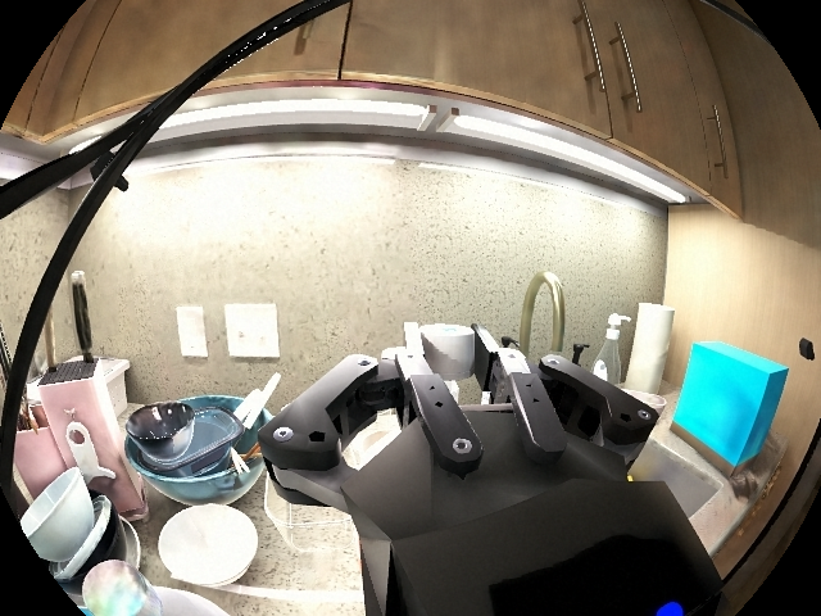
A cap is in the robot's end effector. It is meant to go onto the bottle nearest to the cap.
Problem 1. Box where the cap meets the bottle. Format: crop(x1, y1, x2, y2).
crop(380, 310, 510, 440)
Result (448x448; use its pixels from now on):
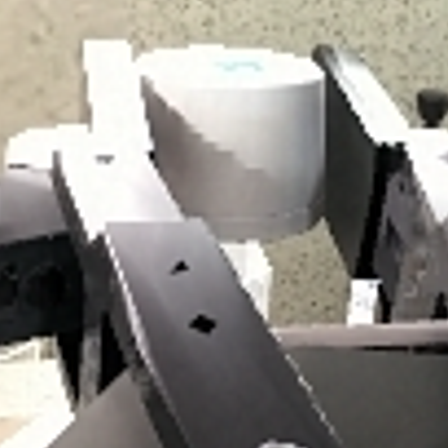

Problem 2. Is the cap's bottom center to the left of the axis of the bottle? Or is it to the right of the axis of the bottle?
Right

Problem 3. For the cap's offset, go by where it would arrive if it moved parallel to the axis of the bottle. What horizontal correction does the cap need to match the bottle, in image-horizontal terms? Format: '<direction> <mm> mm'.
left 4.9 mm

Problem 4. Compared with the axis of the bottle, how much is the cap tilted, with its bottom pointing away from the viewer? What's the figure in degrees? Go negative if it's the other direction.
-2

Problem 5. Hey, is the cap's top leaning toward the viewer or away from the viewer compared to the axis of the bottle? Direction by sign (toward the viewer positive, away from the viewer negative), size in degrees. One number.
-2

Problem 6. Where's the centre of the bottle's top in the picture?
[186, 257]

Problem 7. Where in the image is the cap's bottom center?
[220, 208]

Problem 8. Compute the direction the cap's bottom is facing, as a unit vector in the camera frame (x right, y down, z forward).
[-0.03, 0.99, 0.12]

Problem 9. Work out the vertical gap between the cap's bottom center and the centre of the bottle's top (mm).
7.0

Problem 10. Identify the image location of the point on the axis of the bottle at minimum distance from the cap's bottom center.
[188, 216]

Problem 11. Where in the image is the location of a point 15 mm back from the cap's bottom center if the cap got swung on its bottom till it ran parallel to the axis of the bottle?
[227, 117]

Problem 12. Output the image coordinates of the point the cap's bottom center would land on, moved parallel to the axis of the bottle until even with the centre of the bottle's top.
[217, 249]
